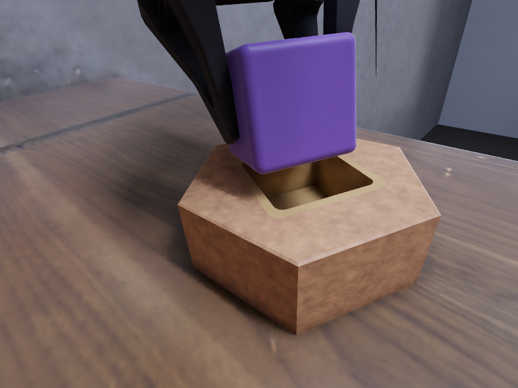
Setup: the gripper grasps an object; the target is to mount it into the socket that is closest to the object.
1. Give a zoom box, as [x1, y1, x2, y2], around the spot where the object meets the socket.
[170, 0, 460, 290]
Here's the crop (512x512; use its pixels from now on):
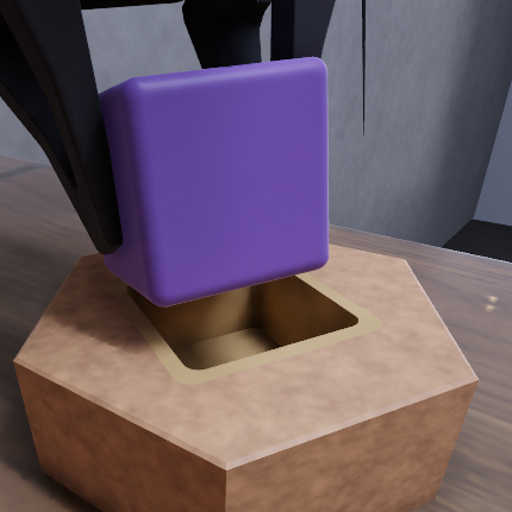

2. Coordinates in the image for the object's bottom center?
[207, 271]

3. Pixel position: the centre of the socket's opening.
[233, 302]

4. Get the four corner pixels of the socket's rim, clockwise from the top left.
[121, 285], [262, 253], [365, 322], [190, 373]

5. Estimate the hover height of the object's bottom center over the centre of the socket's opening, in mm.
8 mm

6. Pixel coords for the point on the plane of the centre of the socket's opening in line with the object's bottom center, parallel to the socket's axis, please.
[207, 300]

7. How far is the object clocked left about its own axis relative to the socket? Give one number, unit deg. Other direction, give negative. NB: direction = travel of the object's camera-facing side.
1

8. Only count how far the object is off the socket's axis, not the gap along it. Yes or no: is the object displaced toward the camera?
No

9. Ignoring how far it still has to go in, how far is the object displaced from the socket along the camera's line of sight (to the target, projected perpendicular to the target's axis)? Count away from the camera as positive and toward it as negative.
+1 mm

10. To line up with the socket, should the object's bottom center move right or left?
Right

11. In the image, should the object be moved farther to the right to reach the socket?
Yes

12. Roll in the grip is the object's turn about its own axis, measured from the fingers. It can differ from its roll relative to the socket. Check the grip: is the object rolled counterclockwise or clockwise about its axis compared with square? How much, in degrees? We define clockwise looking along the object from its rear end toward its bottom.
Counterclockwise, 1°

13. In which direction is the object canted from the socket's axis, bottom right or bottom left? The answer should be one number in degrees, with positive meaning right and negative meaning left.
6

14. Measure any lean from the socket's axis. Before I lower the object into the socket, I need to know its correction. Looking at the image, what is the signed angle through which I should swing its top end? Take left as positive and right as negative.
-6°

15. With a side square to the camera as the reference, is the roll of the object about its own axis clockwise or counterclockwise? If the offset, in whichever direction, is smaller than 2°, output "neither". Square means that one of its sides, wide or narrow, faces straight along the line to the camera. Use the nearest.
Counterclockwise

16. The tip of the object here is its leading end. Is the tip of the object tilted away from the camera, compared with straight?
No

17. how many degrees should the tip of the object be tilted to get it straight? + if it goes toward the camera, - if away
-10°
